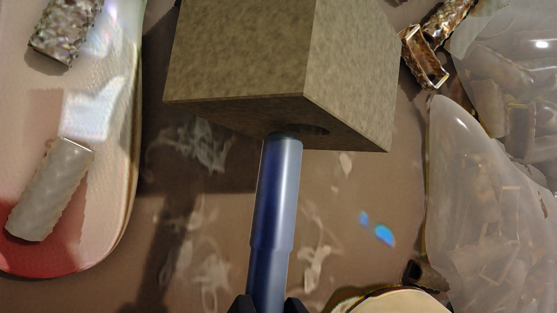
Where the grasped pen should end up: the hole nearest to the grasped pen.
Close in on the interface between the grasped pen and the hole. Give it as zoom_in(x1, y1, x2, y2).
zoom_in(160, 73, 400, 313)
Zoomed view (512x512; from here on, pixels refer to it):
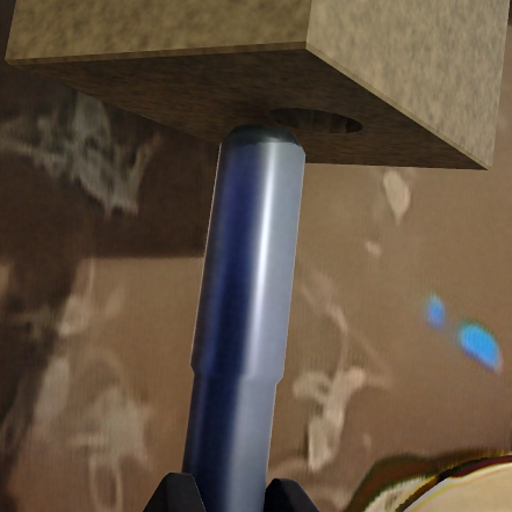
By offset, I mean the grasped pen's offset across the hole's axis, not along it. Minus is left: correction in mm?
7 mm
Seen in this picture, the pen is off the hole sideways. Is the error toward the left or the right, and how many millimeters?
Toward the left, 7 mm
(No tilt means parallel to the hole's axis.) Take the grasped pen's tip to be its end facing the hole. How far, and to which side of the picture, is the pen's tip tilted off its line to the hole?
2° to the left
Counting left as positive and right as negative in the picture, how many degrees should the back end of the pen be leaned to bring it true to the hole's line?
2°
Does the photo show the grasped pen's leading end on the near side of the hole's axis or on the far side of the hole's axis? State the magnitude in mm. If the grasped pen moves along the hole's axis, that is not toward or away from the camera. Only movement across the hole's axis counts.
0 mm
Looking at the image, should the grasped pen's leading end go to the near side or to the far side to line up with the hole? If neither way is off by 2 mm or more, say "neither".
neither
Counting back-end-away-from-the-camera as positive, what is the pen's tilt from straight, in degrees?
-6 degrees
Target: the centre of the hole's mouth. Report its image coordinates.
[314, 121]
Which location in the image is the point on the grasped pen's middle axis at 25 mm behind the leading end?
[244, 302]
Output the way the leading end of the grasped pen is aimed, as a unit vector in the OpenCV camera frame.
[0.12, -0.96, 0.23]
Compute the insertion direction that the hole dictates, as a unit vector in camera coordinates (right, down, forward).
[0.14, -0.98, 0.13]
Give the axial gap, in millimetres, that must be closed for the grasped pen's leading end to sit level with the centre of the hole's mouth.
3 mm
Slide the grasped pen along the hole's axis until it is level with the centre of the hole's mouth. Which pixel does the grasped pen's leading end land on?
[267, 114]
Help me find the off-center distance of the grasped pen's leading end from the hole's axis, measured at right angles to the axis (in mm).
7 mm
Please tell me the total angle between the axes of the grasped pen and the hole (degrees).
6°
